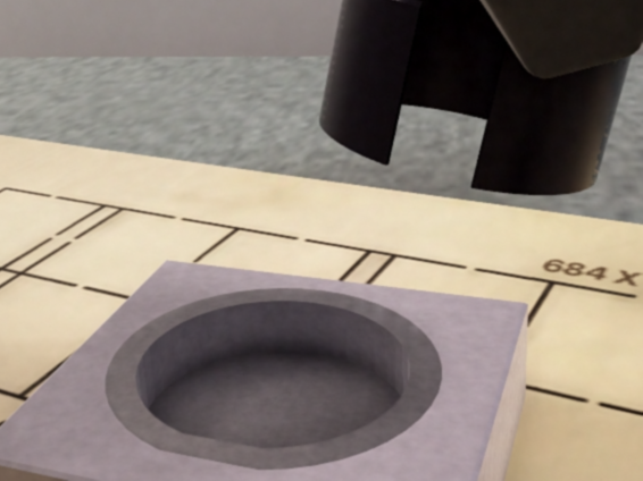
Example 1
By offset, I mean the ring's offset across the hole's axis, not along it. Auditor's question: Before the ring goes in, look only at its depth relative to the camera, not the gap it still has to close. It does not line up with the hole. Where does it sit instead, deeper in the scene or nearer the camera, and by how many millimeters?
Deeper in the scene, 4.5 mm
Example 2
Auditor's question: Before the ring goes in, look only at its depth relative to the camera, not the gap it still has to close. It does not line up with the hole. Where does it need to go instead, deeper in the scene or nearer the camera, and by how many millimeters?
Nearer the camera, 4.5 mm
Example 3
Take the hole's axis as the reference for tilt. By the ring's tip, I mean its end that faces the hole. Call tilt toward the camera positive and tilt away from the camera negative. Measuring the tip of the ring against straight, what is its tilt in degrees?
+3°
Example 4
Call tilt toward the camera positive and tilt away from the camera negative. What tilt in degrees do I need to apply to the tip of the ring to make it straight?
-3°
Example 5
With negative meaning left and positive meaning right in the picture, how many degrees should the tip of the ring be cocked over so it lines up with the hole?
13°
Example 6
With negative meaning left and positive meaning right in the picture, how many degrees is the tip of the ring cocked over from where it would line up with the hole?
-13°
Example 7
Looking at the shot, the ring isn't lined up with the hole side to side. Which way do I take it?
Left
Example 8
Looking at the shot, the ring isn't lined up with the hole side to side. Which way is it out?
Right
